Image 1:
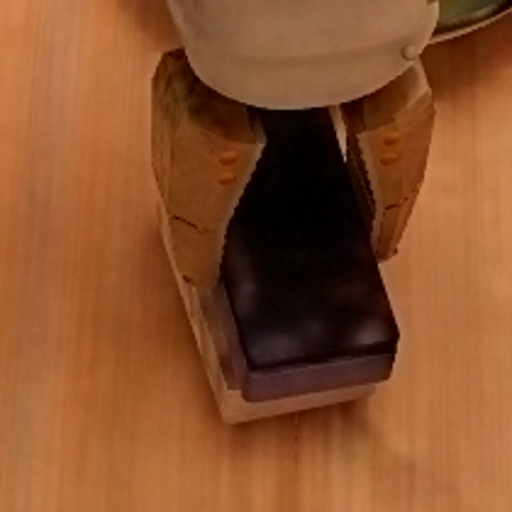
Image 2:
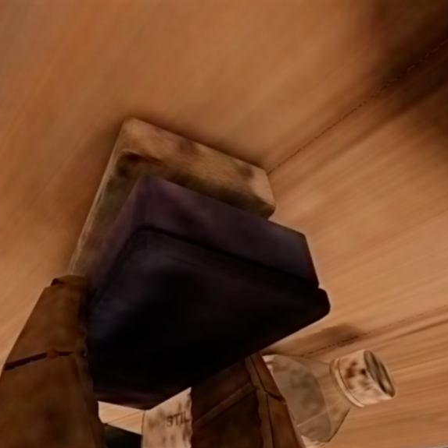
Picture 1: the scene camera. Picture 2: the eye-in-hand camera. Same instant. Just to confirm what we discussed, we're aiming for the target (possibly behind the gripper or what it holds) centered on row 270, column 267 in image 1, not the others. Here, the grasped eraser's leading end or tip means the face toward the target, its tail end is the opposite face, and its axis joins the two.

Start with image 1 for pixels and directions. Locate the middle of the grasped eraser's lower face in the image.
(278, 258)
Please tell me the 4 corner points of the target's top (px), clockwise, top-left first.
(156, 181), (305, 153), (383, 362), (227, 393)
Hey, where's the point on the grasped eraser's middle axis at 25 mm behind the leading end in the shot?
(283, 222)
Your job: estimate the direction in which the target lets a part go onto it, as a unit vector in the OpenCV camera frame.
[-0.07, 0.57, 0.82]
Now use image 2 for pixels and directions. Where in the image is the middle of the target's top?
(147, 268)
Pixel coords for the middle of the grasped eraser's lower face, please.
(147, 297)
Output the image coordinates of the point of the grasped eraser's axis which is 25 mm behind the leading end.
(143, 351)
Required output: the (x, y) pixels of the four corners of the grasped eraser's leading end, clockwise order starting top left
(142, 168), (308, 232), (149, 358), (51, 335)
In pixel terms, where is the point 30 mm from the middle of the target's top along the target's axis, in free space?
(143, 326)
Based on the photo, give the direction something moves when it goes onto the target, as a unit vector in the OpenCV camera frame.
[0.07, -0.74, 0.67]
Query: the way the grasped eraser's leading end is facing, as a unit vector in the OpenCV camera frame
[0.08, -0.78, 0.63]
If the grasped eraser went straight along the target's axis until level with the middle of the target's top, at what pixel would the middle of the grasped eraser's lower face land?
(148, 274)
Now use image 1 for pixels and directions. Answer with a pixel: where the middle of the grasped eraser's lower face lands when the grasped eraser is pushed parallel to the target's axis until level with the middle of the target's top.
(276, 277)
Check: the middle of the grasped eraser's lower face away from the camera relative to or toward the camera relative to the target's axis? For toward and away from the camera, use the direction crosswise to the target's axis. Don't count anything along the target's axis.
toward
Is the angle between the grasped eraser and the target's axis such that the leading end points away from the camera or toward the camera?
away
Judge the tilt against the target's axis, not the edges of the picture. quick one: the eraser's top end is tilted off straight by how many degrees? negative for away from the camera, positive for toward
+3°
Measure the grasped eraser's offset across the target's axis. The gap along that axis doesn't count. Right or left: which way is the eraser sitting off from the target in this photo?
right
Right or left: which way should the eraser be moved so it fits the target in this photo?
left
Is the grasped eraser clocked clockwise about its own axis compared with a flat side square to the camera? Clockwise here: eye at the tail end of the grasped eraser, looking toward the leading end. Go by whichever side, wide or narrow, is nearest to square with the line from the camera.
no
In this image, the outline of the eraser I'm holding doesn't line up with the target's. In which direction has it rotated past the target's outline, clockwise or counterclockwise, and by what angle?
Clockwise, 2°.
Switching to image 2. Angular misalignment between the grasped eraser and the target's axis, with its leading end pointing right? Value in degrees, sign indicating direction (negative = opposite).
+1
